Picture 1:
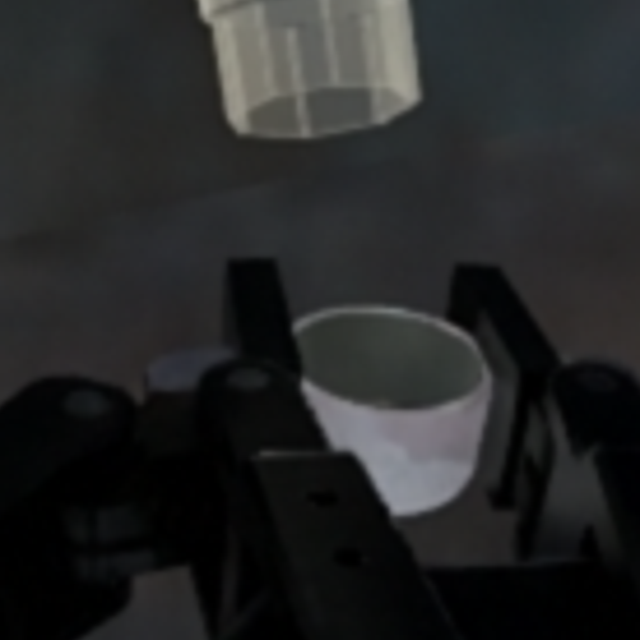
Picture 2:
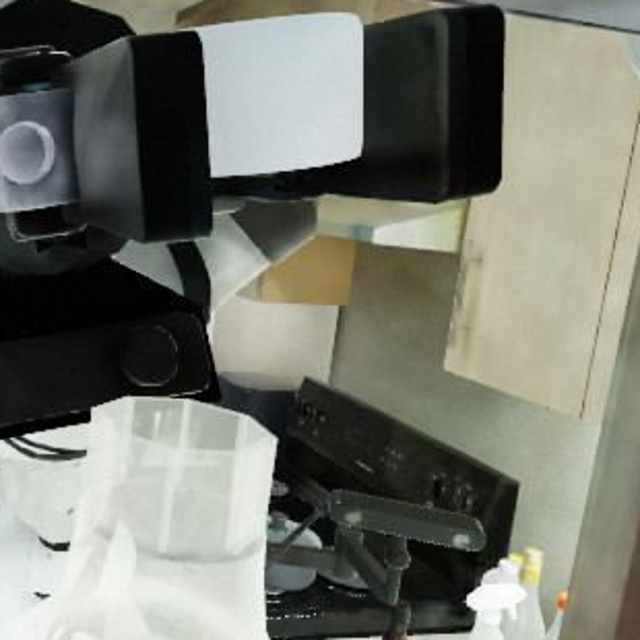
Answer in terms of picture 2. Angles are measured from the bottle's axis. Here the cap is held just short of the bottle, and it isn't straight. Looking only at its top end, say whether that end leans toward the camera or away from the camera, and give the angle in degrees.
Toward the camera, 8°
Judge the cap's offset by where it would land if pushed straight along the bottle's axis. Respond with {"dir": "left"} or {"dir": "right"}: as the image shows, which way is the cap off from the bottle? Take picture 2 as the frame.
{"dir": "right"}
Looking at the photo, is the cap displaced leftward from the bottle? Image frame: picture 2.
No
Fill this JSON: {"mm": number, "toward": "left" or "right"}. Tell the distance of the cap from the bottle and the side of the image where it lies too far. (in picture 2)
{"mm": 3.3, "toward": "right"}
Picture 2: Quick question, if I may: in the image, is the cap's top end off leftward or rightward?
It is off 9° leftward.
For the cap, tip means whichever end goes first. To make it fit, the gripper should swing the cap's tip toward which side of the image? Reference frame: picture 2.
Left
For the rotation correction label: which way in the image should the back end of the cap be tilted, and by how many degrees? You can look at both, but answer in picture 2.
Right, 9°
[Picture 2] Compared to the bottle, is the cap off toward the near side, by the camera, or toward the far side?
Toward the far side, 3.4 mm.
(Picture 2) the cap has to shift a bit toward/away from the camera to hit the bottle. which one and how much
toward, 3.4 mm
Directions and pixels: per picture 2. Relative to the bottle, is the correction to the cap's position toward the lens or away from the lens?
Toward the lens
